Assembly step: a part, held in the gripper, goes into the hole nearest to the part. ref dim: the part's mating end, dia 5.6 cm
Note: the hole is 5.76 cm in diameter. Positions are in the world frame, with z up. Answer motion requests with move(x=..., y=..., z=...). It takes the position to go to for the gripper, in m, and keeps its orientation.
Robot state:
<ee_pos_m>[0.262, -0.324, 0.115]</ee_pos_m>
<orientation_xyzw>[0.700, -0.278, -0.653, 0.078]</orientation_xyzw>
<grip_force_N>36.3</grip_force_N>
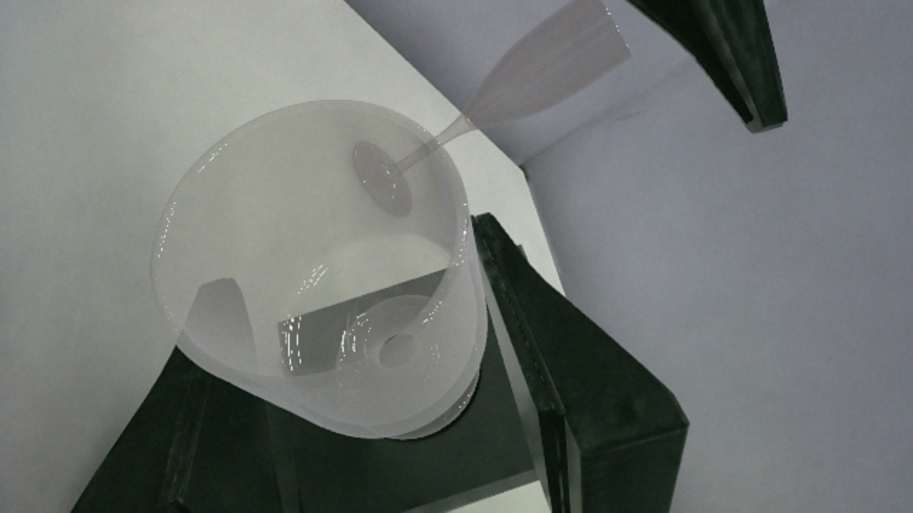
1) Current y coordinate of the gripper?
-0.324 m
